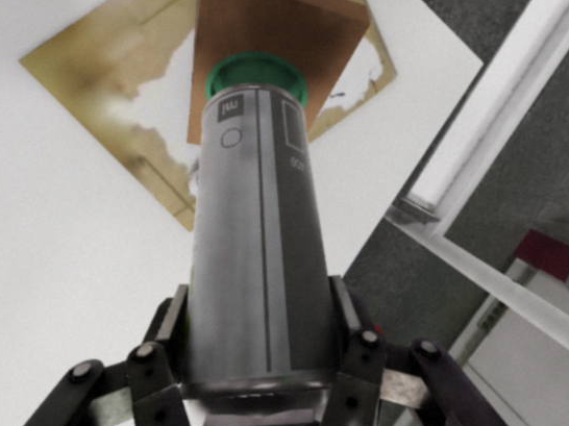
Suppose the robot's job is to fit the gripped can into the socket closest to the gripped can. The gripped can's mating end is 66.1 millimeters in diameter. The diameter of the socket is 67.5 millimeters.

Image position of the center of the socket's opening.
(256, 96)
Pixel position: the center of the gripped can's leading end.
(254, 123)
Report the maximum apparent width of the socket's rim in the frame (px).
93 px
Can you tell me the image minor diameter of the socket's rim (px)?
70 px
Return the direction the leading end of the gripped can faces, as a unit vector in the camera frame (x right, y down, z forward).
[-0.07, -0.84, 0.53]
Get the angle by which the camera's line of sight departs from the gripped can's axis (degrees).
47.1°
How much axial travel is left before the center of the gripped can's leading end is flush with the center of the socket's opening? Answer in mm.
37 mm
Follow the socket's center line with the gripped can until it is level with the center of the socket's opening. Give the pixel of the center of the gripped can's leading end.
(256, 85)
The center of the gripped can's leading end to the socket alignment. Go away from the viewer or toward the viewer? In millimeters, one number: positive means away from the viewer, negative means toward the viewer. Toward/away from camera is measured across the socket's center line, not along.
11
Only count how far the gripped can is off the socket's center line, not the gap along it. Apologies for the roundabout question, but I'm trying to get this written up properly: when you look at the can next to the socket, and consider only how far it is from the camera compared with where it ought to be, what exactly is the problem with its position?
It's too close to the camera
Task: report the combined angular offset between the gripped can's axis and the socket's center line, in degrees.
4.2°
